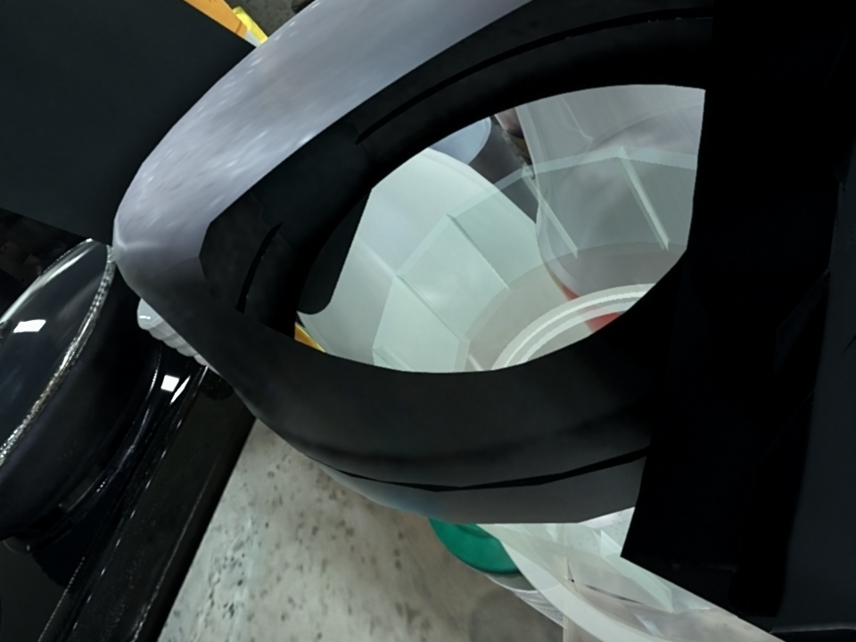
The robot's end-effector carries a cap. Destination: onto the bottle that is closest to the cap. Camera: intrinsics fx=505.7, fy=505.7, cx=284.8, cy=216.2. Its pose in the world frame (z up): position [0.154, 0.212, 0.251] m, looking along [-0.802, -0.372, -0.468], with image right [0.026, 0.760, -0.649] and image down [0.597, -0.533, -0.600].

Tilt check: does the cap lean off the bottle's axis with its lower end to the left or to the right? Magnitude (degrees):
left, 5°
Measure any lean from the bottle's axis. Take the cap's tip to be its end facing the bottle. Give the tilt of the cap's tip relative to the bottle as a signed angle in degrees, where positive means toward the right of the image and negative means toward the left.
-5°
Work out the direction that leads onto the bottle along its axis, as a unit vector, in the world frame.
[0.00, 0.00, -1.00]
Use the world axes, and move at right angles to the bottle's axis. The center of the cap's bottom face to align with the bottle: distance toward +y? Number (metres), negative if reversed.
0.0004
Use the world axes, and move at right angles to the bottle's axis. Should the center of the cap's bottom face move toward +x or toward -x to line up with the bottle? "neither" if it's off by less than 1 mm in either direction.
neither
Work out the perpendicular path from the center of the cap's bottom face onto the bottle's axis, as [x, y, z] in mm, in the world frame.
[0.1, 0.4, 0.0]
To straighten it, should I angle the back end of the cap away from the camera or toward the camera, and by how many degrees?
Toward the camera, 6 degrees
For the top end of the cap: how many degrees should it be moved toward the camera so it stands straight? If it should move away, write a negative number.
+6°
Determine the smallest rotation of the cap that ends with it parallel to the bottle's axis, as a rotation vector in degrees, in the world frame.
[5, 7, 0]
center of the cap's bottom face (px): (488, 236)
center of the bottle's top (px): (550, 306)
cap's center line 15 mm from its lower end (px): (384, 64)
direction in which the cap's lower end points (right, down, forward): [0.58, 0.71, 0.40]
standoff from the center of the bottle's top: 0.0100 m
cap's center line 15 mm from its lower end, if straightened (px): (370, 87)
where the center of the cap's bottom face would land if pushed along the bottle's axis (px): (545, 307)
